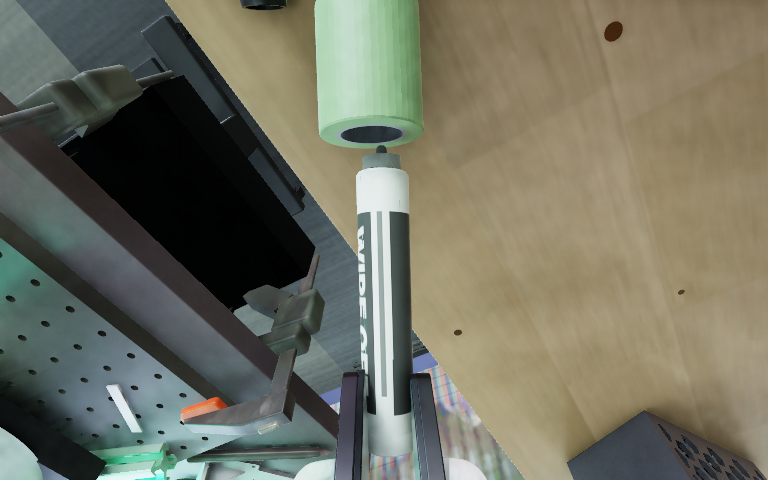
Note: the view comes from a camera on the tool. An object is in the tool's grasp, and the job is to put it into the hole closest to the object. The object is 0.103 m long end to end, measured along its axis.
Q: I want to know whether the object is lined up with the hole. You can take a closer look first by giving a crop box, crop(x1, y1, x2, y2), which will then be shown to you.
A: crop(250, 50, 510, 310)
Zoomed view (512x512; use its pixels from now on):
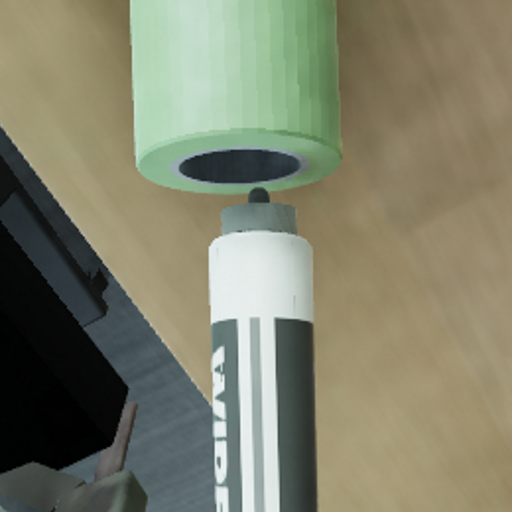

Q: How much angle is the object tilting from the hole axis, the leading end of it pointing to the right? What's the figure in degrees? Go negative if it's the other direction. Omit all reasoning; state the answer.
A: 1

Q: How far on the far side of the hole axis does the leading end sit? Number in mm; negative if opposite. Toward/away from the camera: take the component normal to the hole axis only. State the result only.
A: 4.0

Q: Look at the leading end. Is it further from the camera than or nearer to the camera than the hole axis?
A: further

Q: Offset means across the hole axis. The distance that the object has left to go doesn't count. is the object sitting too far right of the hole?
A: yes
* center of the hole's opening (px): (239, 167)
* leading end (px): (258, 187)
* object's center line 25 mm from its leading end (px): (262, 331)
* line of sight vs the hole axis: 73 degrees
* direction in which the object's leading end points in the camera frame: [-0.02, -1.00, 0.03]
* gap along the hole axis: 2.3 mm
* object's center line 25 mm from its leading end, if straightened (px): (264, 331)
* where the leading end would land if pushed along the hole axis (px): (258, 173)
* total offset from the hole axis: 5.0 mm
